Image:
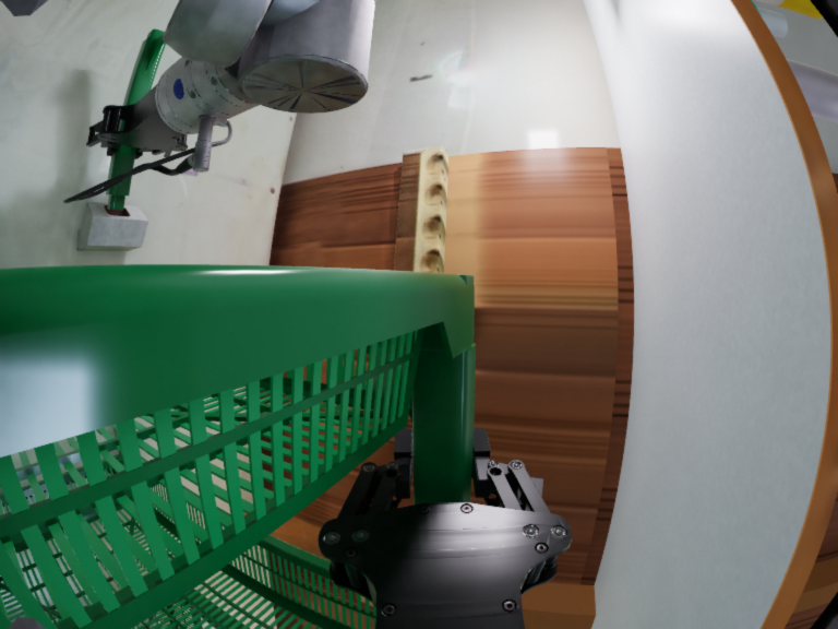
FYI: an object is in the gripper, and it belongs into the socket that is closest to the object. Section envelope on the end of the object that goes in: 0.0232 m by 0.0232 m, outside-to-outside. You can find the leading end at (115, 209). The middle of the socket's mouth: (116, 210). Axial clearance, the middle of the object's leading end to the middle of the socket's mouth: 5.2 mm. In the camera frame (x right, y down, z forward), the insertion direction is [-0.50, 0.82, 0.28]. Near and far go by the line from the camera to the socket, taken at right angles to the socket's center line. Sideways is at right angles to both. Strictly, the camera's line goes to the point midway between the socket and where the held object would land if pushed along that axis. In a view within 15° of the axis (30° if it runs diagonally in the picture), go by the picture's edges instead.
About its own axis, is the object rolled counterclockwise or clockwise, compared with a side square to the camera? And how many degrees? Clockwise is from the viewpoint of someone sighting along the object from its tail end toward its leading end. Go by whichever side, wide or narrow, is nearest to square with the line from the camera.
16 deg counterclockwise

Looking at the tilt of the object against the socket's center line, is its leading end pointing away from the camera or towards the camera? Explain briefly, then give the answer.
If it were straight, the object would be seen about 70° from end-on
It's seen about 89° from end-on
Its tail end leans 89 - 70 = 19° away from the camera, so its leading end points towards the camera
Answer: Towards

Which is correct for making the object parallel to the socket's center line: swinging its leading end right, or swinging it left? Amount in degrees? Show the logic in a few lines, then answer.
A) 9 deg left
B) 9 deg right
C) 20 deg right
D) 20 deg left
Leading end at (115, 209)
50 mm back along its center line: (122, 159)
If it were straight, that would be at (129, 161)
The difference has a component of 7.5 px left
At about 0.91 px/mm, that's 7.5 / 0.91 = 8.2 mm
Its tail end leans asin(8.2 / 50) = 9° that way, so its leading end points right
Answer: A
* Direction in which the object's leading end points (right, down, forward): [-0.18, 0.96, 0.21]
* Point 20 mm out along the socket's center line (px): (121, 192)
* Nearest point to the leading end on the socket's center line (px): (118, 206)
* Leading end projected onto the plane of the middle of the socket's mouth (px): (114, 214)
